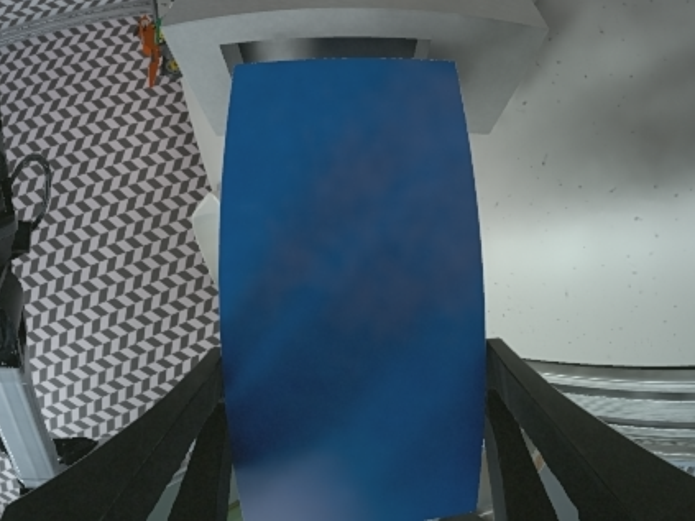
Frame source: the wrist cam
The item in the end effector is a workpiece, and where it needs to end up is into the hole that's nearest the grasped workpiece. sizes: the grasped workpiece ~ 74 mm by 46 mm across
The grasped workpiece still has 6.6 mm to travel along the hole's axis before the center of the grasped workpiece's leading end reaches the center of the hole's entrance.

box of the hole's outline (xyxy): [218, 39, 431, 121]
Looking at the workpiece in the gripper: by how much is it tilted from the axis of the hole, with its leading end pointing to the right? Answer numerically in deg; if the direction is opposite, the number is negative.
-1.3
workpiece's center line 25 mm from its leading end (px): [346, 153]
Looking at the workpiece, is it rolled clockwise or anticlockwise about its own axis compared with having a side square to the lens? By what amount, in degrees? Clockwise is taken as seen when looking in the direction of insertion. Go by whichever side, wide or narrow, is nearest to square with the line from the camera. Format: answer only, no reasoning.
1.3 deg clockwise
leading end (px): [344, 93]
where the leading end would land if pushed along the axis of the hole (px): [344, 80]
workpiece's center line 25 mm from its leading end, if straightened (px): [345, 147]
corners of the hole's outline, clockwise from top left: [218, 44], [431, 39], [411, 118], [247, 121]
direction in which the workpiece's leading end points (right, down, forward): [-0.03, -0.98, 0.21]
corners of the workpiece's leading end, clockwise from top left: [234, 64], [455, 60], [425, 119], [262, 122]
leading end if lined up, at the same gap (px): [325, 94]
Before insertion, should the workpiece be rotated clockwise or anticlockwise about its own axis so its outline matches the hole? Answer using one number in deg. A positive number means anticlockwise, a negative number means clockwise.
0.4
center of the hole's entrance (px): [326, 82]
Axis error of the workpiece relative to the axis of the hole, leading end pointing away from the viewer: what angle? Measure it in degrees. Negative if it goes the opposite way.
-10.5
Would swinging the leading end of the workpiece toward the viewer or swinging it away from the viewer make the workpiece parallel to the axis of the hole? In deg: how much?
10.5 deg away
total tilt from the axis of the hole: 10.6 deg
